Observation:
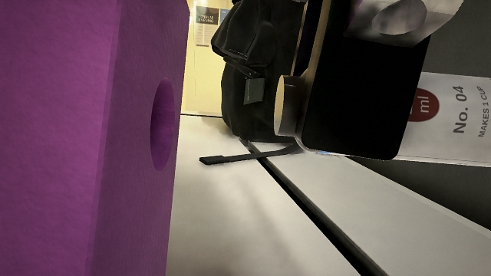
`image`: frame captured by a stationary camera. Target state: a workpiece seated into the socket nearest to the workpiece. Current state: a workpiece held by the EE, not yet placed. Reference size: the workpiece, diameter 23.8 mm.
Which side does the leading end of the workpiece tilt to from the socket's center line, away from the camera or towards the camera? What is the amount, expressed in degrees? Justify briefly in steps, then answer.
If it were straight, the workpiece would be seen about 98° from end-on
It's seen about 98° from end-on
Its back end leans 98 - 98 = 0°
Answer: 0°
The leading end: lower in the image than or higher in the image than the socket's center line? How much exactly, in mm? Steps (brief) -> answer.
Leading end at x=278, y=105, socket at x=164, y=125
Gap along the axis ≈ 32.8 mm
Pushed straight in, it lands at x=155, y=95
Its miss has a component of 28.8 px up in the image
Scale that way ≈ 3.52 px/mm
Offset = 28.8 / 3.52 = 8.2 mm
Answer: 8.2 mm higher
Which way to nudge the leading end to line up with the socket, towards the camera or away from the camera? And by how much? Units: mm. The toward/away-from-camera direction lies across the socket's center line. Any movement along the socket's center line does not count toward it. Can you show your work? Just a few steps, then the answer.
Leading end at x=278, y=105, socket at x=164, y=125
Gap along the axis ≈ 32.8 mm
Pushed straight in, it lands at x=155, y=95
Its miss has a component of 10.9 px towards the camera
Scale that way ≈ 0.94 px/mm
Offset = 10.9 / 0.94 = 11.6 mm
Answer: 11.6 mm away
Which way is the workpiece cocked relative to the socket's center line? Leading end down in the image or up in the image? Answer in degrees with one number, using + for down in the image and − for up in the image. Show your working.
Leading end at x=278, y=105
50 mm back along its center line: x=460, y=120
If it were straight, that would be at x=459, y=120
The difference has a component of 0.7 px down in the image
At about 3.68 px/mm, that's 0.7 / 3.68 = 0.2 mm
Its back end leans asin(0.2 / 50) = 0° that way
Answer: 0
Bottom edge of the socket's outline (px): x=161, y=170
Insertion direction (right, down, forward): [-1.00, -0.08, -0.04]
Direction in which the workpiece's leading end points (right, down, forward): [-1.00, -0.08, -0.03]
